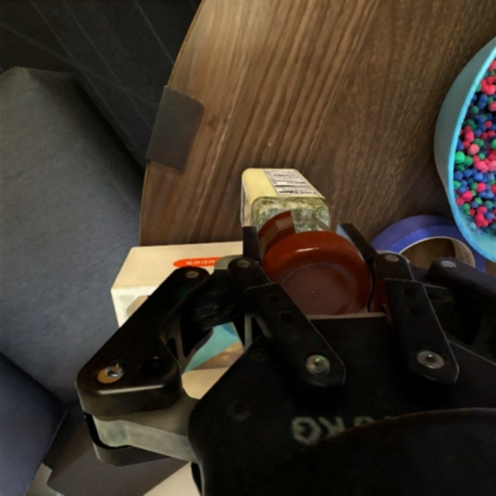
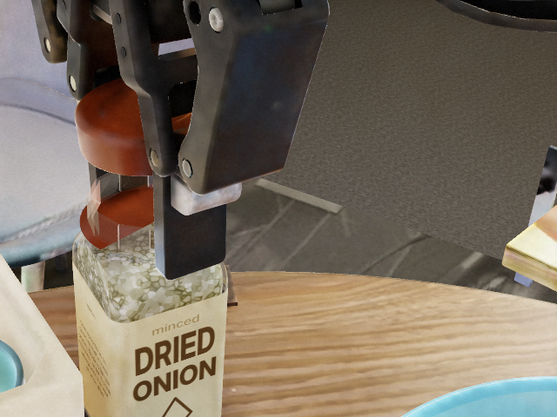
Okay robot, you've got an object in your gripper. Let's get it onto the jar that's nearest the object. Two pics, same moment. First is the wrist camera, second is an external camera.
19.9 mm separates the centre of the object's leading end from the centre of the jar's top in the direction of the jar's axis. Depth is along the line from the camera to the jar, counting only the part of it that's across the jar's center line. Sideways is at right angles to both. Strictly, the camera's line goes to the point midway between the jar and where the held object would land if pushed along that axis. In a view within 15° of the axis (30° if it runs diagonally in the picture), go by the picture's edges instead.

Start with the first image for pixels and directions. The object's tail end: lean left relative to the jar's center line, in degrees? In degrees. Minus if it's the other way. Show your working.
Leading end at [309, 277]
10 mm back along its center line: [314, 291]
If it were straight, that would be at [316, 290]
The difference has a component of 2.4 px left
At about 2.57 px/mm, that's 2.4 / 2.57 = 0.9 mm
Its tail end leans asin(0.9 / 10) = 5° that way, so its leading end points right
Answer: 5

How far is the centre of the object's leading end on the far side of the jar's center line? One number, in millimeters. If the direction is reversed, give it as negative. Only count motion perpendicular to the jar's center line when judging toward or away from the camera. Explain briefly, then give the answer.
The first image: leading end at [309, 277], jar at [300, 259]
The second image: leading end at [152, 138], jar at [148, 195]
Let g be the gap along the axis, d the offset away from the first image's camera, and s the offset to the right in the first image
s ≈ 0.1 mm
In the first image it looks 8.4 mm out along the axis: 0.51 g + 0.86 d = 8.4
In the second image it looks 17.4 mm out along the axis: 0.83 g - 0.45 d - 0.33 s = 17.4
Solving: g = 19.9 mm, d = -2.0 mm
Answer: -2.0

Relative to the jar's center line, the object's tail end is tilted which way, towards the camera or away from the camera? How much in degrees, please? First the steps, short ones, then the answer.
If it were straight, the object would be seen about 34° from end-on
It's seen about 38° from end-on
Its tail end leans 38 - 34 = 4° away from the camera, so its leading end points towards the camera
Answer: away, 4°
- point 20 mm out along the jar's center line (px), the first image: [311, 281]
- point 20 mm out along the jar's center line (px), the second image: [148, 140]
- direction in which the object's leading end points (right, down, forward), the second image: [0.04, 0.83, 0.56]
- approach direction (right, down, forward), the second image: [-0.07, 0.82, 0.56]
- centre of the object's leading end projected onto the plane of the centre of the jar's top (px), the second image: [152, 192]
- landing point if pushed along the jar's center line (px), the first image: [298, 255]
